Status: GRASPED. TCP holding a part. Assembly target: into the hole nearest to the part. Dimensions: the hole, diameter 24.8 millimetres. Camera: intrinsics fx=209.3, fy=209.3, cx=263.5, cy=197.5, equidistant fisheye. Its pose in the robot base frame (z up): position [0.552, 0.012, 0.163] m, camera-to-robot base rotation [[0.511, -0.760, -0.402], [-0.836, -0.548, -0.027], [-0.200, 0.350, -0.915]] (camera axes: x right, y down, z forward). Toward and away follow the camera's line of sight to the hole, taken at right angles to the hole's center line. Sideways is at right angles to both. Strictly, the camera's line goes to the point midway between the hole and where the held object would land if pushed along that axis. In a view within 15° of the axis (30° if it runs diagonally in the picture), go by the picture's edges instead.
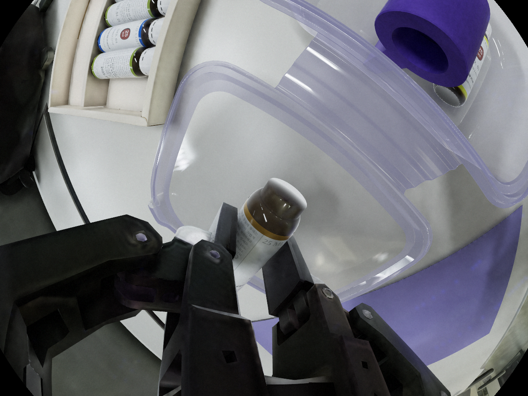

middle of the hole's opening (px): [419, 51]
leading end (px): [288, 193]
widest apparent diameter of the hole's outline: 66 px
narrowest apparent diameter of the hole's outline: 31 px
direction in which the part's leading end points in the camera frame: [0.51, -0.72, -0.48]
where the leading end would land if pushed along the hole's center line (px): [396, 33]
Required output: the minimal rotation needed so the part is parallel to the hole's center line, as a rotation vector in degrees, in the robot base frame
[0, 5, 1]
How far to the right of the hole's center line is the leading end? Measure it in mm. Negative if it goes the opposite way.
-11
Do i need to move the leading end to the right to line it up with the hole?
yes
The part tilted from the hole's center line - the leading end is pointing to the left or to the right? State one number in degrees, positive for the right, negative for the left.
2
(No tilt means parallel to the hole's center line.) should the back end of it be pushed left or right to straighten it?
right
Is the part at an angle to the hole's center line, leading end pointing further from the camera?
no
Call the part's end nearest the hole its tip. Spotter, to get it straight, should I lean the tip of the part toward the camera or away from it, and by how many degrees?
Away from the camera, 4°
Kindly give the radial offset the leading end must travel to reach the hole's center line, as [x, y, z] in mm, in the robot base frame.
[0.0, -10.9, 0.9]
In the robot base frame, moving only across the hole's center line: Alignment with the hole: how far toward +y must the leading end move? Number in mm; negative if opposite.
-11
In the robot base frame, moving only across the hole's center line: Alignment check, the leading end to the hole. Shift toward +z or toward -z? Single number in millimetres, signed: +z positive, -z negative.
1
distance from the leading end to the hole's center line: 11 mm
